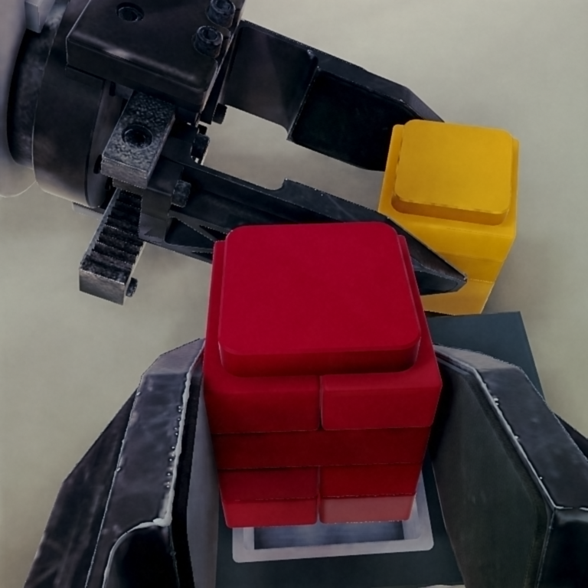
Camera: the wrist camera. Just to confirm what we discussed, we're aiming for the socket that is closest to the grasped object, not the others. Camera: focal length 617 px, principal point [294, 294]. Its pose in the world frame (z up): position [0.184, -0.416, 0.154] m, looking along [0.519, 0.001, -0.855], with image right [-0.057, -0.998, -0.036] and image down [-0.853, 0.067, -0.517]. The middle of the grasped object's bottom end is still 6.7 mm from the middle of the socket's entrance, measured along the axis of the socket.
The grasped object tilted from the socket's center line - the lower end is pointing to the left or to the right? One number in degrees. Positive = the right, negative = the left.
-0.9
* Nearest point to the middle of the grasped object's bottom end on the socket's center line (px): [325, 446]

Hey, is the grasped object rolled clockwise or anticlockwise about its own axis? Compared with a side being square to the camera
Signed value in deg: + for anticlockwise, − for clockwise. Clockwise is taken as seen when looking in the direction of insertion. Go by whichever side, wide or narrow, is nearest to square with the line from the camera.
4.0
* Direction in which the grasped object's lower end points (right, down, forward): [0.01, 0.72, 0.69]

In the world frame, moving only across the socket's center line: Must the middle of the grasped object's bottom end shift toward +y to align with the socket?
No
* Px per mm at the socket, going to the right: 5.0

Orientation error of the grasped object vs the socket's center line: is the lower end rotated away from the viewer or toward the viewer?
Toward
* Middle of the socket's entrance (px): [325, 456]
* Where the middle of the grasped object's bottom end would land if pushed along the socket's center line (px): [313, 455]
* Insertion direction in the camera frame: [0.04, 0.52, 0.86]
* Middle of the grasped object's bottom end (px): [313, 445]
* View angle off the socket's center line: 16.4°

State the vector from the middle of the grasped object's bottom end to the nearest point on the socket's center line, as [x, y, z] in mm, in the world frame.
[-0.4, -2.3, 0.0]
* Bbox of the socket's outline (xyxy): [241, 375, 421, 550]

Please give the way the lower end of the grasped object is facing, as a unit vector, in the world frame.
[-0.25, 0.03, -0.97]
